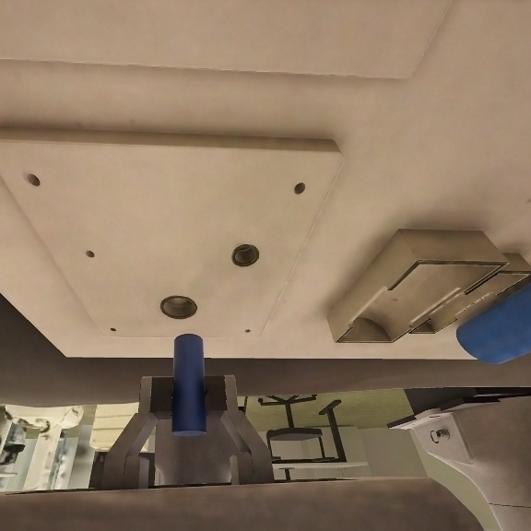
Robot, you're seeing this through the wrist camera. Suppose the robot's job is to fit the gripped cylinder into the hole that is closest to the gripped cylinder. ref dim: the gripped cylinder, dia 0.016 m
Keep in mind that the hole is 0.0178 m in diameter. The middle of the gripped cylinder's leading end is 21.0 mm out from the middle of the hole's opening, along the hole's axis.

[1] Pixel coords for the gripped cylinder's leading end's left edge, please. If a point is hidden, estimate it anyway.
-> [174, 340]

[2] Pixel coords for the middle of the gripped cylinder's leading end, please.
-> [188, 340]

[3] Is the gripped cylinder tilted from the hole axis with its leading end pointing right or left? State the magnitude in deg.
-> Left, 1.4 deg

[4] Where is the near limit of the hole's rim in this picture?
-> [179, 298]

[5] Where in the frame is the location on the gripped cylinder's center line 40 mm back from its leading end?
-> [189, 413]

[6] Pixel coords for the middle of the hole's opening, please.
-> [179, 308]

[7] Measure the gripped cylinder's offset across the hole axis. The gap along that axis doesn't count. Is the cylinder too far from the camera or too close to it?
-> Too far from the camera, by 1.4 mm.

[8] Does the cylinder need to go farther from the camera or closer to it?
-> Closer to the camera, by 1.4 mm.

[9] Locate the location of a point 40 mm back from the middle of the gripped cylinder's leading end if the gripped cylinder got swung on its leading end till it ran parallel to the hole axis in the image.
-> [187, 413]

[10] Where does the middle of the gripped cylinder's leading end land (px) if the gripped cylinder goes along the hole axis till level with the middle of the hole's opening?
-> [189, 310]

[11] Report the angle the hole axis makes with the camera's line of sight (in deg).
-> 51.6 deg

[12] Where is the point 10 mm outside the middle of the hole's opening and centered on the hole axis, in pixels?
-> [178, 322]

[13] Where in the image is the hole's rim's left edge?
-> [163, 307]

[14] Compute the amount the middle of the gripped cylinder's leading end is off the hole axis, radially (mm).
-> 6.2 mm
